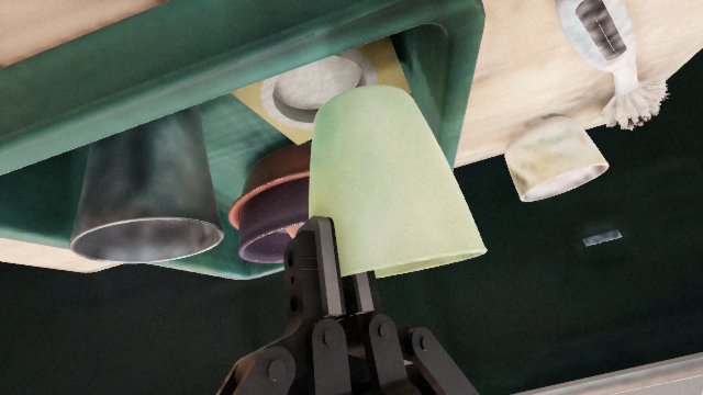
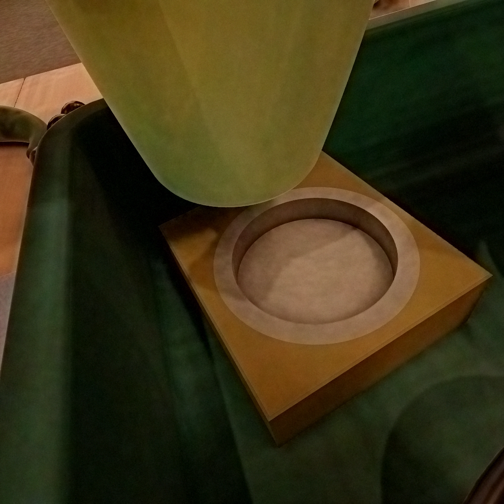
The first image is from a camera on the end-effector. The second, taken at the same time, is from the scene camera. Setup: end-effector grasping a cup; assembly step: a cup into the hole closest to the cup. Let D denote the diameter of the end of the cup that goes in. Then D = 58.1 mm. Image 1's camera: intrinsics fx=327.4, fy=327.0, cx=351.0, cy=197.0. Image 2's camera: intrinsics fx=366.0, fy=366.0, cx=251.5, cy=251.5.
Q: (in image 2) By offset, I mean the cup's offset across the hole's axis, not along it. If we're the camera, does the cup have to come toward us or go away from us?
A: toward us
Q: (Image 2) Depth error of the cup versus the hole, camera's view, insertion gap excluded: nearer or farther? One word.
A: farther
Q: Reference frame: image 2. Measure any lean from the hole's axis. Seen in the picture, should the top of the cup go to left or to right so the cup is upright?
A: left
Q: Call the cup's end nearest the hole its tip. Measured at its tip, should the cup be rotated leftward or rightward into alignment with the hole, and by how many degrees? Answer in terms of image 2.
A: Rightward, 5°
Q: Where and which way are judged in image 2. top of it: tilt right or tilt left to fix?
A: left
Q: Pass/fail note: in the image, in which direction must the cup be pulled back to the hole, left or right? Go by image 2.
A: Right
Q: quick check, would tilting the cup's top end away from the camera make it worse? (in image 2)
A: no
